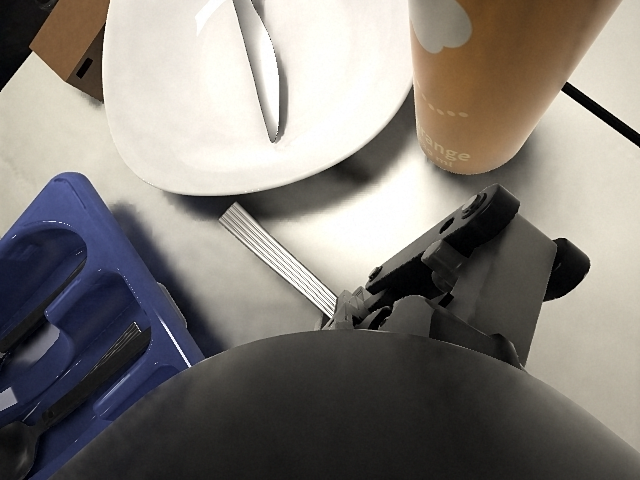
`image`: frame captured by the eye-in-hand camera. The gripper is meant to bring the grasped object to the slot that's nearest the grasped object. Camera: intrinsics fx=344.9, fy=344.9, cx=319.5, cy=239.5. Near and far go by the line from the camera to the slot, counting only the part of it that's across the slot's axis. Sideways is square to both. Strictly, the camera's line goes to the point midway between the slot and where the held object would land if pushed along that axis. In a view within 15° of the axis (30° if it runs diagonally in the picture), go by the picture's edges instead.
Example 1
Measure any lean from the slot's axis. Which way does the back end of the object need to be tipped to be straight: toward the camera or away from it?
The back end needs to be tipped away from the camera.
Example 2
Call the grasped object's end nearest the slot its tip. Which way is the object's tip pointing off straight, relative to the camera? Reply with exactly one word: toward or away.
away
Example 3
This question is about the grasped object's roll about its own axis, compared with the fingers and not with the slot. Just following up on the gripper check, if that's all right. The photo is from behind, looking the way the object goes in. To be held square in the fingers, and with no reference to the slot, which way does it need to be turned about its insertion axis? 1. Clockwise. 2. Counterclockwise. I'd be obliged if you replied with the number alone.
2
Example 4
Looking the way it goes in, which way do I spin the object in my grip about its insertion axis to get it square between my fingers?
Counterclockwise
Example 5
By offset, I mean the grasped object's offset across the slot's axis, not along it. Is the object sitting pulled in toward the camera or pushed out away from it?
Pulled in toward the camera, 6.8 mm.
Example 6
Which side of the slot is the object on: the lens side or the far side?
the lens side
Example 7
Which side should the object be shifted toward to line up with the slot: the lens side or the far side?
the far side
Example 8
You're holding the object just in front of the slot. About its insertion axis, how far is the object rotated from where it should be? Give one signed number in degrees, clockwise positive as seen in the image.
+12.3°
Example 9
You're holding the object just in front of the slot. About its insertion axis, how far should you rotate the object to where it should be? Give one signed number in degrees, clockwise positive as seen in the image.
-12.3°
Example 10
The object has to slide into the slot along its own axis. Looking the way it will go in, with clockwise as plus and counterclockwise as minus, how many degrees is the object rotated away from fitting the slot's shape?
+12.3°
